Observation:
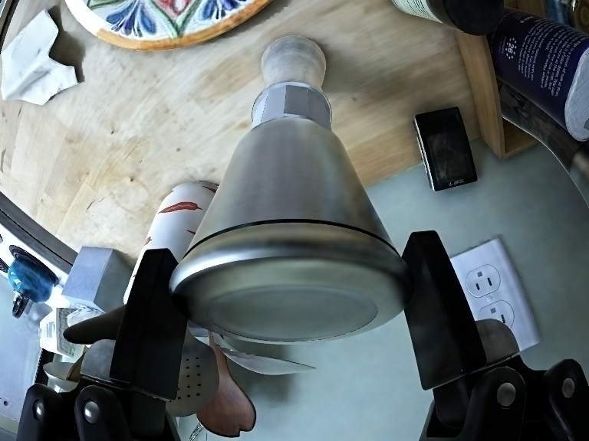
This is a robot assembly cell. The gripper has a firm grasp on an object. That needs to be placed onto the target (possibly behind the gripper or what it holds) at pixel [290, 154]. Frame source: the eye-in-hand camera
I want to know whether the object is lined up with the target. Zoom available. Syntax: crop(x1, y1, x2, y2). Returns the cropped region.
crop(140, 100, 460, 420)
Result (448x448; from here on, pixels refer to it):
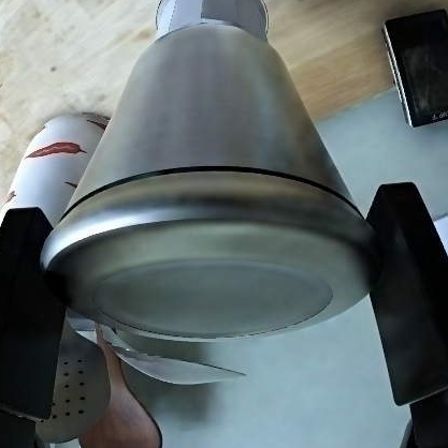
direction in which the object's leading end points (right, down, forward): [-0.02, -0.76, 0.65]

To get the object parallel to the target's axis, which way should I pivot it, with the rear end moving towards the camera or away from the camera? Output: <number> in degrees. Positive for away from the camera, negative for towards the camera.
-1
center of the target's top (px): [210, 75]
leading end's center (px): [209, 95]
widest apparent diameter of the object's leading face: 162 px
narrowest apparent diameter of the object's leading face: 128 px
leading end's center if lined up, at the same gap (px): [210, 105]
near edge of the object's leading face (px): [211, 22]

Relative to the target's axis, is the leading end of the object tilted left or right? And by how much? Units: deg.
left, 1 degree
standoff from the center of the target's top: 1.6 cm
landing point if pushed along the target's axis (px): [210, 66]

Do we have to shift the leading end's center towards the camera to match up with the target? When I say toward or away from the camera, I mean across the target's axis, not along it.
no

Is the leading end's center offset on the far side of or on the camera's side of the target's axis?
camera's side
